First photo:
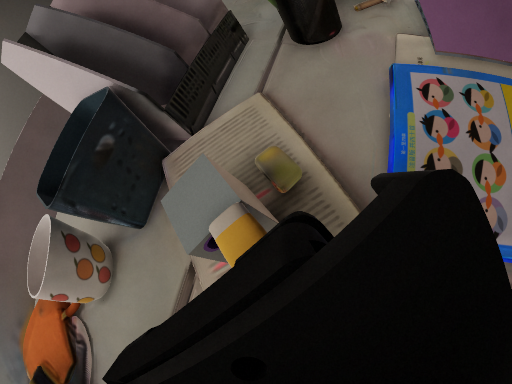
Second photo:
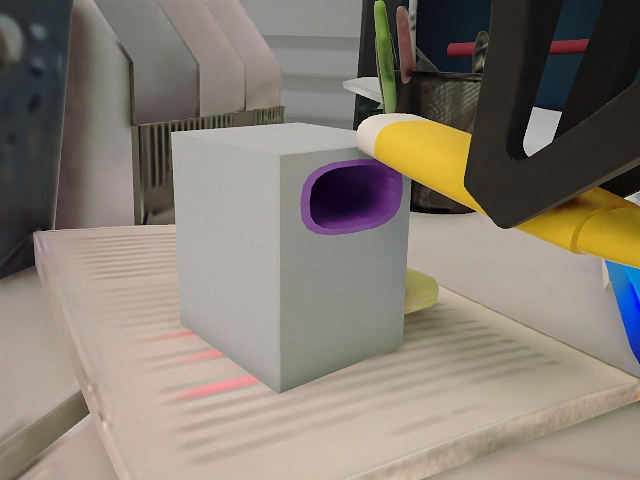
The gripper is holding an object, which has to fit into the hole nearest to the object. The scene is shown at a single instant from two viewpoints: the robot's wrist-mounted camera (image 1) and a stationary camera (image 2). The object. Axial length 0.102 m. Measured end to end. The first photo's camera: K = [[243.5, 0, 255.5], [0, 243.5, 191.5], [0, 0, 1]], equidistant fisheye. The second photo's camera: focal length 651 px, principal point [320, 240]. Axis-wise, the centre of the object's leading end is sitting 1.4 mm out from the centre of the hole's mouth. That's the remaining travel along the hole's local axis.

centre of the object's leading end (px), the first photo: [224, 215]
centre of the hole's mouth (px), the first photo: [227, 232]
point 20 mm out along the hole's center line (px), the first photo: [243, 254]
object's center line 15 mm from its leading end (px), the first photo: [238, 235]
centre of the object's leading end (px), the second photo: [388, 132]
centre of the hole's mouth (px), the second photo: [354, 196]
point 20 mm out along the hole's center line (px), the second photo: [408, 210]
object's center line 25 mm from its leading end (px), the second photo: [452, 160]
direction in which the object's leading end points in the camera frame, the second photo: [-0.58, -0.40, 0.71]
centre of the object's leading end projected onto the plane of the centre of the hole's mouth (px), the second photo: [384, 131]
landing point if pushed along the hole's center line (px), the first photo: [223, 213]
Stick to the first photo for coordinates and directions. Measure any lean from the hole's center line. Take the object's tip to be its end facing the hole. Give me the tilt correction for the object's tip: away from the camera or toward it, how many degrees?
Away from the camera, 11°
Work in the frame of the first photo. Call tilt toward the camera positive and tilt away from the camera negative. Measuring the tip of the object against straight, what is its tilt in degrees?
+11°
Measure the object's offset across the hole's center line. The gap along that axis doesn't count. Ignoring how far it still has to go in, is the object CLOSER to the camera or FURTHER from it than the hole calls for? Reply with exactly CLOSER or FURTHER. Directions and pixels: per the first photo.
CLOSER
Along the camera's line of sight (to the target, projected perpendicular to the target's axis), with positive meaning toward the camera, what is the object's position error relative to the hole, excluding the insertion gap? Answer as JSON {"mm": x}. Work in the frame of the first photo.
{"mm": 19.7}
